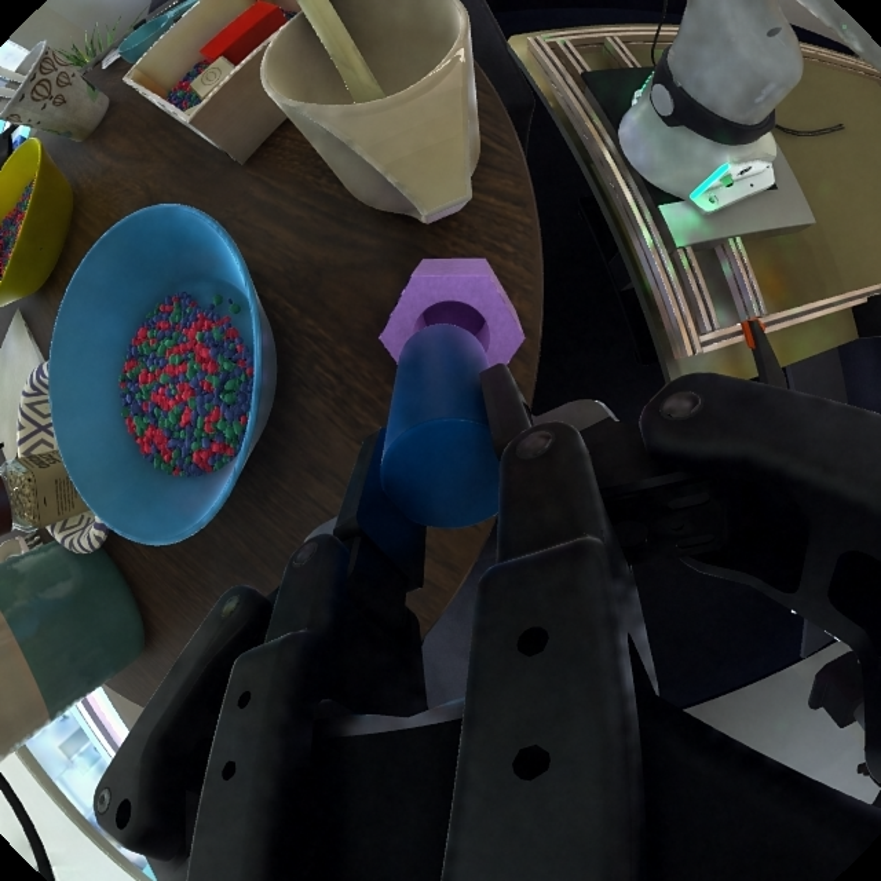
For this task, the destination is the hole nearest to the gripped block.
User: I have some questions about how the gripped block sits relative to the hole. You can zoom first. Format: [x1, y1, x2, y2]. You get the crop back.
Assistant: [280, 230, 550, 500]
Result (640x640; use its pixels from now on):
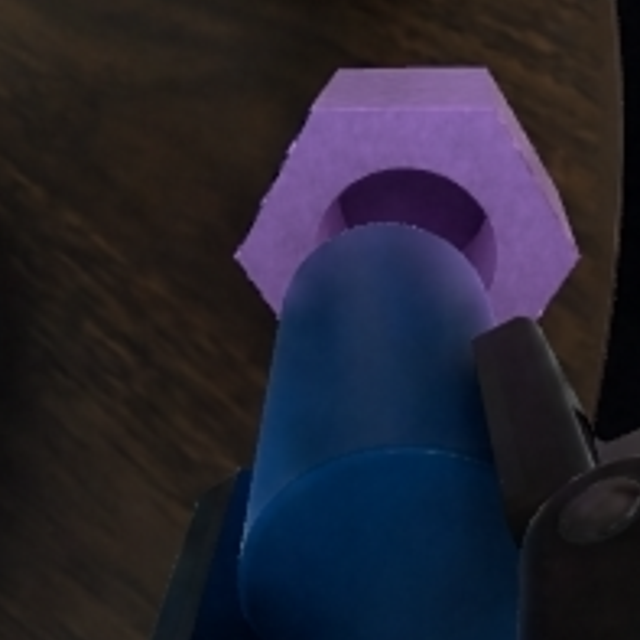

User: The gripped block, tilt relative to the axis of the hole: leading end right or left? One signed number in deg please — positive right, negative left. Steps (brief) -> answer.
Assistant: Leading end at (385, 321)
50 mm back along its center line: (400, 529)
If it were straight, that would be at (350, 536)
The difference has a component of 48.1 px right
At about 10.52 px/mm, that's 48.1 / 10.52 = 4.6 mm
Its rear end leans asin(4.6 / 50) = 5° that way, so its leading end points left
Answer: -5
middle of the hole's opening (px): (405, 256)
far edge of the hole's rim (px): (393, 337)
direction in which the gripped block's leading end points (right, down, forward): [-0.02, -0.55, 0.83]
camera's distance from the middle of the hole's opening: 15.8 cm
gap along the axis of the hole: 25.2 mm
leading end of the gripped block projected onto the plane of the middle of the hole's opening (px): (395, 259)
